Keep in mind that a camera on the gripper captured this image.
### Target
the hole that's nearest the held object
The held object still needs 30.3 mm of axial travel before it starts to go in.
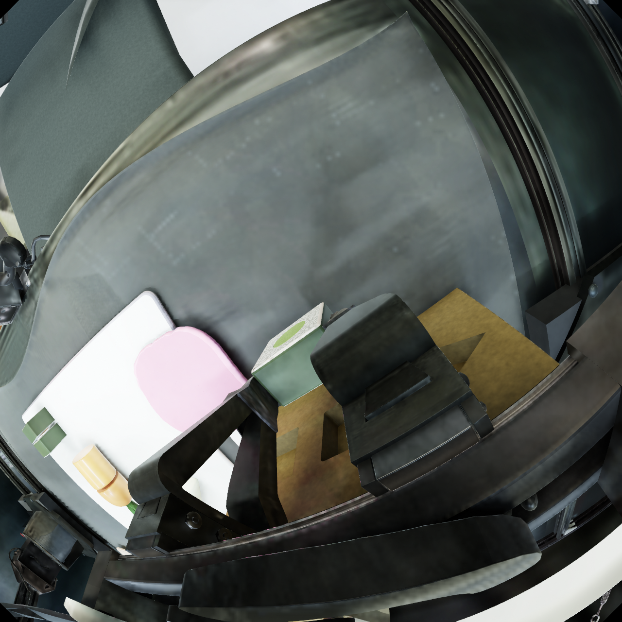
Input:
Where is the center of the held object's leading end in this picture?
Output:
(317, 366)
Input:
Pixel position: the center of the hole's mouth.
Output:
(353, 418)
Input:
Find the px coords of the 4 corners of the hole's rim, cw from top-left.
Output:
(323, 412), (381, 377), (393, 425), (320, 462)
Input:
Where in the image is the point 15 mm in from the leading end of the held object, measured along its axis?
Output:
(297, 344)
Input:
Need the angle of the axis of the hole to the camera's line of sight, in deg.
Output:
56.1
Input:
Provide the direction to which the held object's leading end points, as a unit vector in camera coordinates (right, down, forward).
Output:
[0.61, 0.75, 0.23]
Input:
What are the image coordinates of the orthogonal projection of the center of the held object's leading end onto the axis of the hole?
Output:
(315, 377)
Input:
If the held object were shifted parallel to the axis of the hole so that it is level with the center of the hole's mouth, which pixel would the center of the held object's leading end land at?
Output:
(353, 407)
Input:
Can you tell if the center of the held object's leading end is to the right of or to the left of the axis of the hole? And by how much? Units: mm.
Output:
4 mm right
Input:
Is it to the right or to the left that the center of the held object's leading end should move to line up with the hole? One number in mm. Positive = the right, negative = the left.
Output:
-4
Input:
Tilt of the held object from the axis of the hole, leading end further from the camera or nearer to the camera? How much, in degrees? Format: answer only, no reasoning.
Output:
0.9° further
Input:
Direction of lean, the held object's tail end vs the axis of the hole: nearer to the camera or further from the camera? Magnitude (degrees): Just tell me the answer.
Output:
0.9° nearer
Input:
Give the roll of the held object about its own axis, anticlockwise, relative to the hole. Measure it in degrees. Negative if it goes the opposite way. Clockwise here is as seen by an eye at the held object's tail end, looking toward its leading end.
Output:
0.5
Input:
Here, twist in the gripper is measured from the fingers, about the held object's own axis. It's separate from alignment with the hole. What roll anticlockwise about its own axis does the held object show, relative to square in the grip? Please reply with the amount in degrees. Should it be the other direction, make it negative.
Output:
-1.2
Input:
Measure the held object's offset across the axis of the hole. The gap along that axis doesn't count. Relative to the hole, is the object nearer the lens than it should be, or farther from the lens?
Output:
Farther
